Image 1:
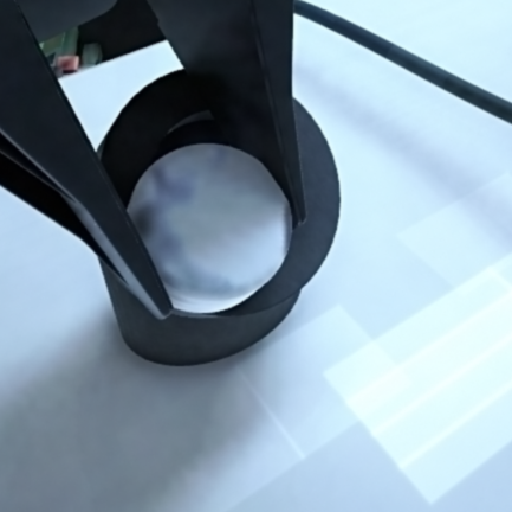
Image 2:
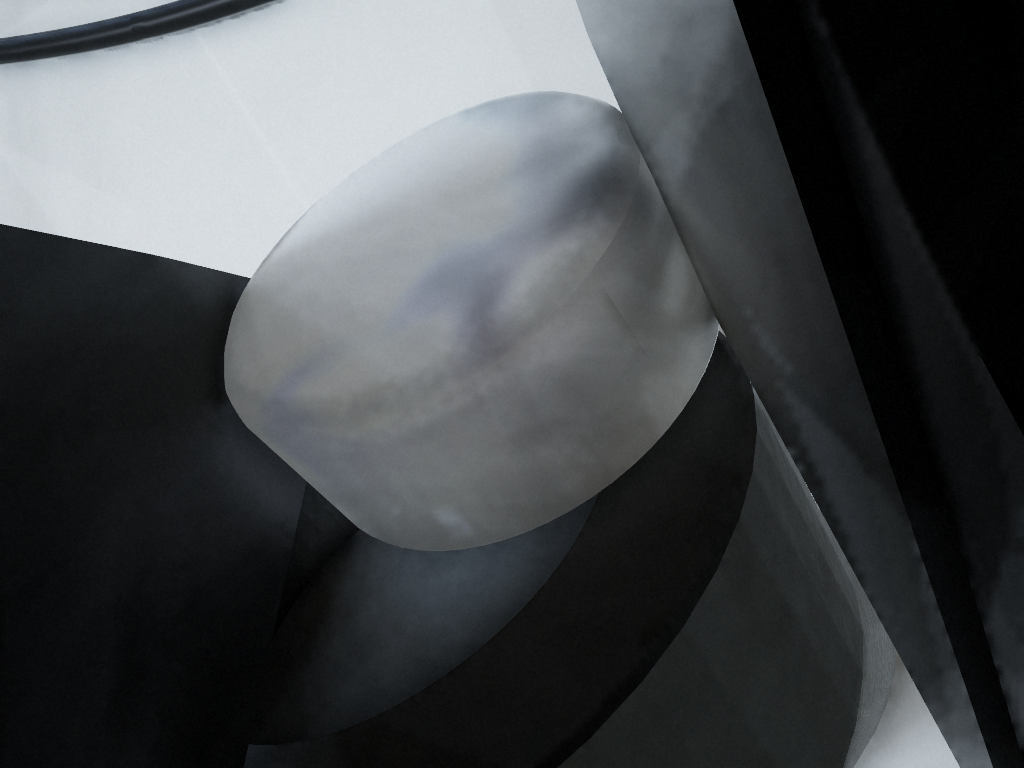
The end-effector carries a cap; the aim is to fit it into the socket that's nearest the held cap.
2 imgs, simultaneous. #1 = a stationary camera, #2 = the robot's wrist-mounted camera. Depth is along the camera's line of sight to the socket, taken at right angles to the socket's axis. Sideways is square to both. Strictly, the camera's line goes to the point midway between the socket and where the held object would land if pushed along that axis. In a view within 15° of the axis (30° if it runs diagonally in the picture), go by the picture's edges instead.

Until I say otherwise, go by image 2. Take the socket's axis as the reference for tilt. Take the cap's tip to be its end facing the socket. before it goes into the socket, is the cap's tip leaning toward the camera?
no

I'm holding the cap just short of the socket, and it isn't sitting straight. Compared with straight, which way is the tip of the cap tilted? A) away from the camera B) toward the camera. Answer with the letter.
A

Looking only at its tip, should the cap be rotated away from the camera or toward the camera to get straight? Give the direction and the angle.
Toward the camera, 9.7°

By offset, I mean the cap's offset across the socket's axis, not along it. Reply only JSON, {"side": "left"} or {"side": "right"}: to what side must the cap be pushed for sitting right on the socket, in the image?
{"side": "left"}

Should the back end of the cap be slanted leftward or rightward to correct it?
It should be slanted rightward.
